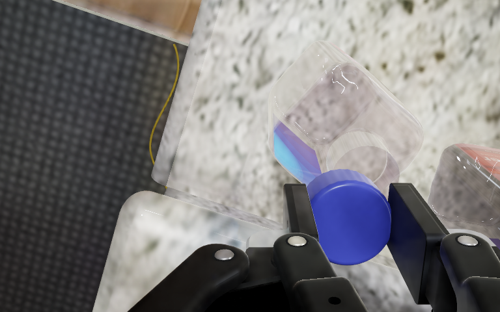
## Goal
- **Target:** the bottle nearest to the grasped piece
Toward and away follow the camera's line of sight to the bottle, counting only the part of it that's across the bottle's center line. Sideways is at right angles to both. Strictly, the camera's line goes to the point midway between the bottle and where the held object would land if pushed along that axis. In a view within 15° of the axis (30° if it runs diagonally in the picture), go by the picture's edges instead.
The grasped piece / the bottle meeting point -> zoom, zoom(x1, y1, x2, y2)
zoom(240, 92, 460, 312)
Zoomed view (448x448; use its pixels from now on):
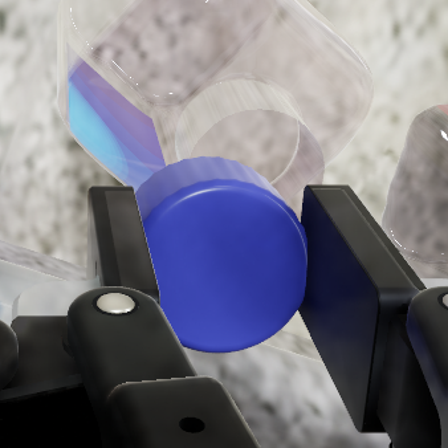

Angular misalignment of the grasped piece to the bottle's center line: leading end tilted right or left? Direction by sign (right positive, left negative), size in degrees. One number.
-4

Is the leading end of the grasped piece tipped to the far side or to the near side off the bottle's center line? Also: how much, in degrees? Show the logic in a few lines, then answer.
If it were straight, the grasped piece would be seen about 25° from end-on
It's seen about 20° from end-on
Its tail end leans 25 - 20 = 5° to the near side, so its leading end points to the far side
Answer: 5° to the far side

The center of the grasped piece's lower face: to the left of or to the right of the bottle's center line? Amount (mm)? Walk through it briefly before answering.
Leading end at (204, 240), bottle at (254, 174)
Gap along the axis ≈ 11.9 mm
Pushed straight on, it lands at (195, 214)
Its miss has a component of 69.9 px left
Scale that way ≈ 5.36 px/mm
Offset = 69.9 / 5.36 = 13.0 mm
Answer: 13.0 mm left

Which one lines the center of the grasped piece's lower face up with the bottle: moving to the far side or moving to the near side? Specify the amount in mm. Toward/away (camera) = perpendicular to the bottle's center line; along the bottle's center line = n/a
3.1 mm to the near side

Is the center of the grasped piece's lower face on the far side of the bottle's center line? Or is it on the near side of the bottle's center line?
far side
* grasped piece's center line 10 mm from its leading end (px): (214, 257)
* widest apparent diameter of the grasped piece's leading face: 174 px
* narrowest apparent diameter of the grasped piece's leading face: 164 px
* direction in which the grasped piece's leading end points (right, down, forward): [0.01, -0.19, 0.98]
